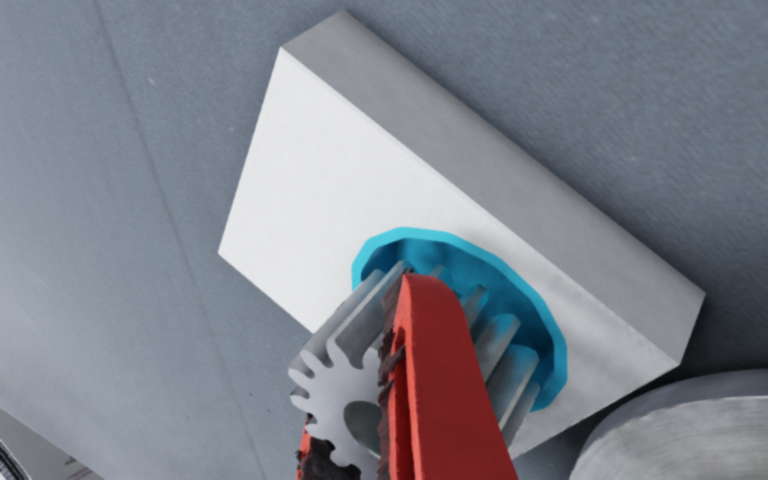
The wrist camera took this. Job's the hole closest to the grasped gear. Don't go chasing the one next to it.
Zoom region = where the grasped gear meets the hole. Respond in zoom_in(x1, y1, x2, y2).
zoom_in(270, 110, 640, 480)
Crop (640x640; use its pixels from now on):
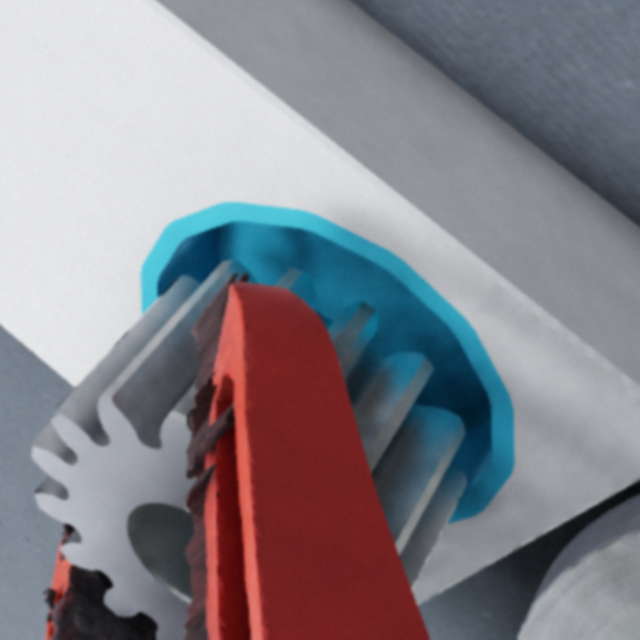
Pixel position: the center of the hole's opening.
(312, 376)
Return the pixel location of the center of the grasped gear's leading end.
(299, 405)
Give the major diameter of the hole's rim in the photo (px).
381 px
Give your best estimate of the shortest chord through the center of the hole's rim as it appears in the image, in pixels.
230 px
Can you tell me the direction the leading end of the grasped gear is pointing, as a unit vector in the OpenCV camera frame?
[0.51, -0.53, 0.68]
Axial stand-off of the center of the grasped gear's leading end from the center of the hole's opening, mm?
3.2 mm
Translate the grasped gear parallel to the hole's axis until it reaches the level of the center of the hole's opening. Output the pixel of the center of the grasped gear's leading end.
(312, 388)
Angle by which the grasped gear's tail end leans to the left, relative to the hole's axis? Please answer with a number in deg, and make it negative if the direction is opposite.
0
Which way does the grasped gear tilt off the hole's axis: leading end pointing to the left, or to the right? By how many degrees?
0°
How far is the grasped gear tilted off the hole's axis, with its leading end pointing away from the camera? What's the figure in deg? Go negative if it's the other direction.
+3
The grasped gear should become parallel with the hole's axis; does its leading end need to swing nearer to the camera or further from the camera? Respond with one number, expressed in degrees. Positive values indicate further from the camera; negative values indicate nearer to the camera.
-3
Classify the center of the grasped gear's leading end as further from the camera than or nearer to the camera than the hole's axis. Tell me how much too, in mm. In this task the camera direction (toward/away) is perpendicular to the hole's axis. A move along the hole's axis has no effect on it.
Further, 1.9 mm
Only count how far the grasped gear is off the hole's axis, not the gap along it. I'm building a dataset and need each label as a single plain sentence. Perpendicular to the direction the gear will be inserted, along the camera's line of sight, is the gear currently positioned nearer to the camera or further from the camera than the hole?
It is positioned further from the camera.
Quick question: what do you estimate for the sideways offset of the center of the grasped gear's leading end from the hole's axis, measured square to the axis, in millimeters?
2.1 mm
